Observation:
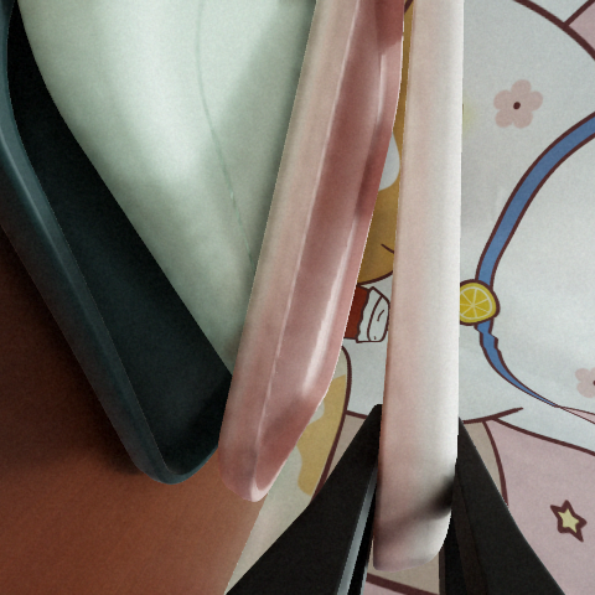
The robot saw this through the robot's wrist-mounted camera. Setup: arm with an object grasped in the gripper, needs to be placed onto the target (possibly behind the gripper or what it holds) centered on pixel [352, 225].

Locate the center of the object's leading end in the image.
(400, 233)

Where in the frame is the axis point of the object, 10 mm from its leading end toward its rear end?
(420, 234)

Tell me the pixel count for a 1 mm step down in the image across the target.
1.9

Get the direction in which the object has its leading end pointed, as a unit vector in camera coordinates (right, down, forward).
[-0.99, -0.07, 0.08]

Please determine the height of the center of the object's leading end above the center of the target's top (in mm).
26.6

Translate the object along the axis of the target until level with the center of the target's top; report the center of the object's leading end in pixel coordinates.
(349, 221)

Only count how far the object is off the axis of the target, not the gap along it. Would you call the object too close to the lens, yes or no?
Yes

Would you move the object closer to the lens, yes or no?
No

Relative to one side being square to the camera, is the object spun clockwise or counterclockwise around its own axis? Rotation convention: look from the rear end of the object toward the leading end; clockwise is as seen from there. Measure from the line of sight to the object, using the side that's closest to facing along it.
Clockwise

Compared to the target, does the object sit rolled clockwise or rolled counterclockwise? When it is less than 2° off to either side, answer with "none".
Clockwise

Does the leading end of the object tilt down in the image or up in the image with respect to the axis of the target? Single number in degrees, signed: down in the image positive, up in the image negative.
+10

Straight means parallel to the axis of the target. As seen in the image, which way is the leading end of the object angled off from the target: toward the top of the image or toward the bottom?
bottom
